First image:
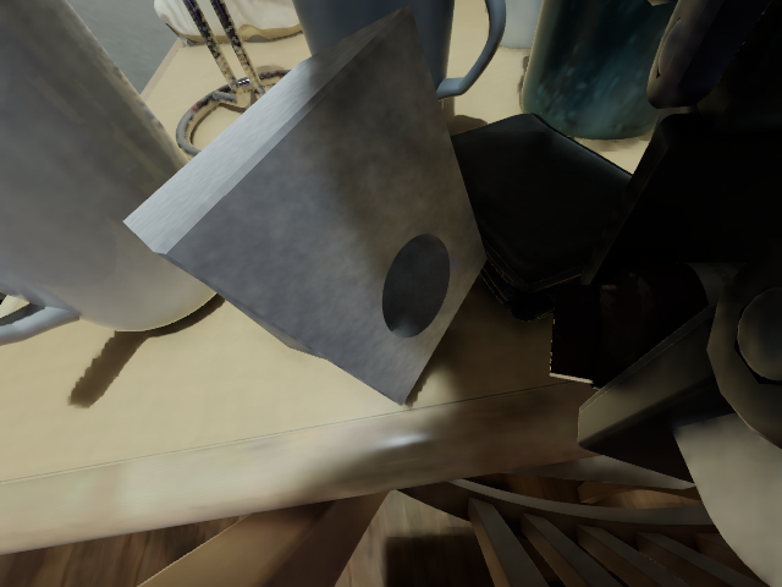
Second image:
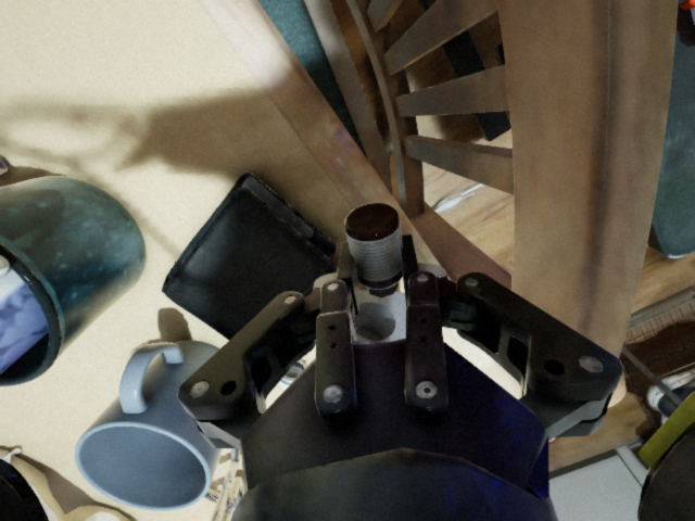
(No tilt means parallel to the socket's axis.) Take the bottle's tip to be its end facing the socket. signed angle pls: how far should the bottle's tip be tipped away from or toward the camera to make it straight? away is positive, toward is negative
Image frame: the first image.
+10°
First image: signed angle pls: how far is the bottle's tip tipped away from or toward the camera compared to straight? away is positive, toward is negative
-10°
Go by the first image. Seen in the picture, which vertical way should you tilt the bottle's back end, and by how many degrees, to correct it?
Down, 14°
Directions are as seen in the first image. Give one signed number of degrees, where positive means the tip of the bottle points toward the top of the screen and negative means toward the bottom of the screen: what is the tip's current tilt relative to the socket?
-14
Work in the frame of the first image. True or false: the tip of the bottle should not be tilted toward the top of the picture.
False
